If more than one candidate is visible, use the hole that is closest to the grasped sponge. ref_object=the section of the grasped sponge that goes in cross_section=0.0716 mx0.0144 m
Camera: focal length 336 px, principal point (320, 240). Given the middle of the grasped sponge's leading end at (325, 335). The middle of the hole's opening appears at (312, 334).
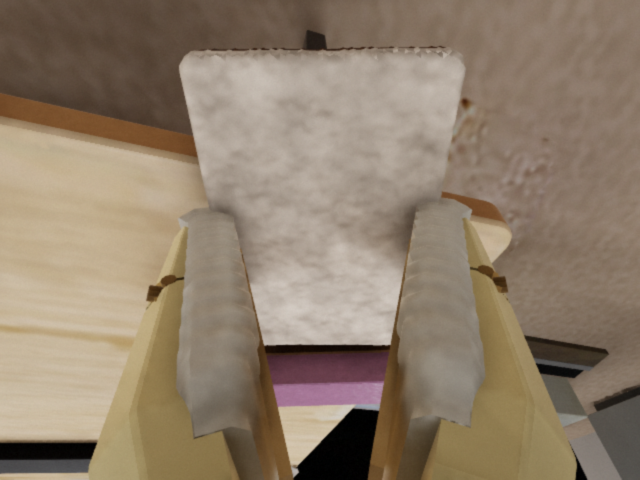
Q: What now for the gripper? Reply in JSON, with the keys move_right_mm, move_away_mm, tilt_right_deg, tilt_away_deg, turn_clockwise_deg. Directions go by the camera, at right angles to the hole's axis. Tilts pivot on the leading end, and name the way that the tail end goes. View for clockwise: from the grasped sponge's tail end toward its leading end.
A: {"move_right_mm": -5.6, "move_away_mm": 3.4, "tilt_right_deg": -1, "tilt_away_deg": -12, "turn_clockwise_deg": -1}
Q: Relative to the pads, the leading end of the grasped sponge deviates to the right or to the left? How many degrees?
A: 0 degrees
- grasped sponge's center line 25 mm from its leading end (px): (324, 290)
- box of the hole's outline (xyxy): [225, 315, 399, 355]
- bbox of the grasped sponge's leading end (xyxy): [241, 322, 409, 349]
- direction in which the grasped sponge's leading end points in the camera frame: [0.02, 0.84, 0.54]
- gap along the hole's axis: 5 mm
